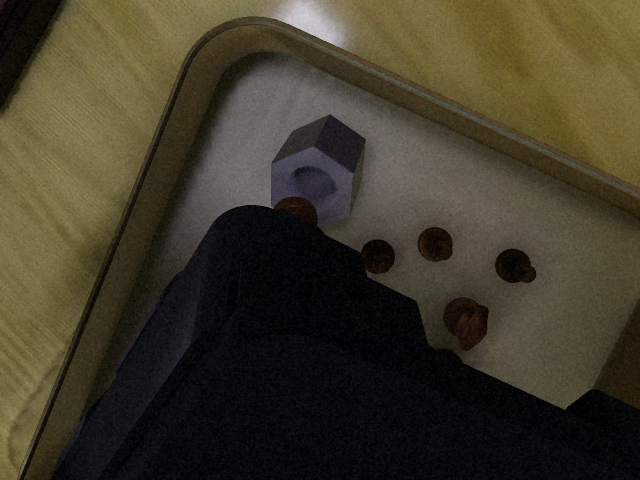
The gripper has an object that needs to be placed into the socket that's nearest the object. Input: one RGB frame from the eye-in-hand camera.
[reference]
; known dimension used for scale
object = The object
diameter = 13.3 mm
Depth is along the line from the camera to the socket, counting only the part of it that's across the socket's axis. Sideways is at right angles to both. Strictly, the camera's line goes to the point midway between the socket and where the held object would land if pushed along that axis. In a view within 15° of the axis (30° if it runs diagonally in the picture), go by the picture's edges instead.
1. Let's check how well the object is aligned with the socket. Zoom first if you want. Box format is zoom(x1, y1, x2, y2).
zoom(220, 140, 360, 280)
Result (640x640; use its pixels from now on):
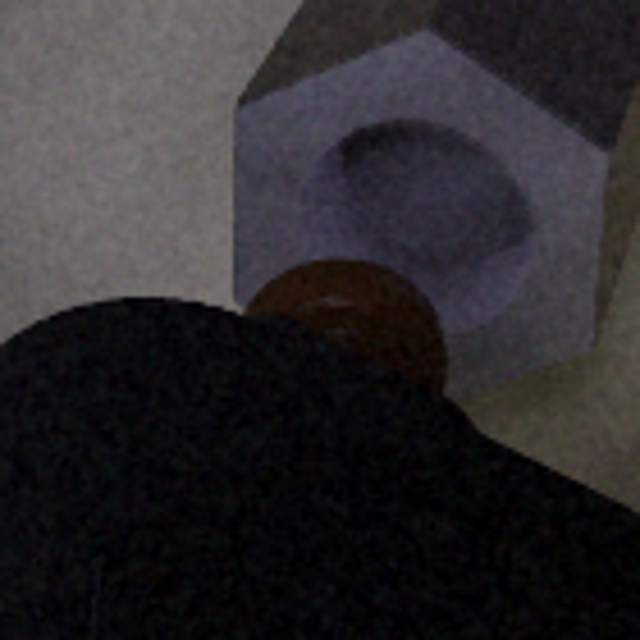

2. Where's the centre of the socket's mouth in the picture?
x=415, y=230

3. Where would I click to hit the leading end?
x=340, y=344

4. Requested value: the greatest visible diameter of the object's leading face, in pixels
211 px

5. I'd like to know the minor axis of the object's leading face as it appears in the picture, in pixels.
176 px

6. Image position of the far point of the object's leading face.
x=301, y=425

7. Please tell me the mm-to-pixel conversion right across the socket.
15.4

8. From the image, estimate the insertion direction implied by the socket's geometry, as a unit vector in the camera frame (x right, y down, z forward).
[0.18, -0.48, 0.86]

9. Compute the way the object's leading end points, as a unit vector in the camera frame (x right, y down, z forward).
[-0.05, -0.58, 0.81]

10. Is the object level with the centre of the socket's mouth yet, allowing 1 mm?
No

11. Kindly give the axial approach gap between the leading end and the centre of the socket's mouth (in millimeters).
11.6 mm

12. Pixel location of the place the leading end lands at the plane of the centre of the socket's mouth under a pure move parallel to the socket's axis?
x=378, y=265

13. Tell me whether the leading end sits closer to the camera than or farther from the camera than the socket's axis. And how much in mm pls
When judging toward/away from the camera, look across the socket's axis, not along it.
Farther, 3.5 mm

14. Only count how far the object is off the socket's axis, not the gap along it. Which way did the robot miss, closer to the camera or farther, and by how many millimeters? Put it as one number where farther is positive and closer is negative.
+3.5 mm

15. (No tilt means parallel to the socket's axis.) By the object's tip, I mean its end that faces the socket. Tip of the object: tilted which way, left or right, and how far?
15° to the left
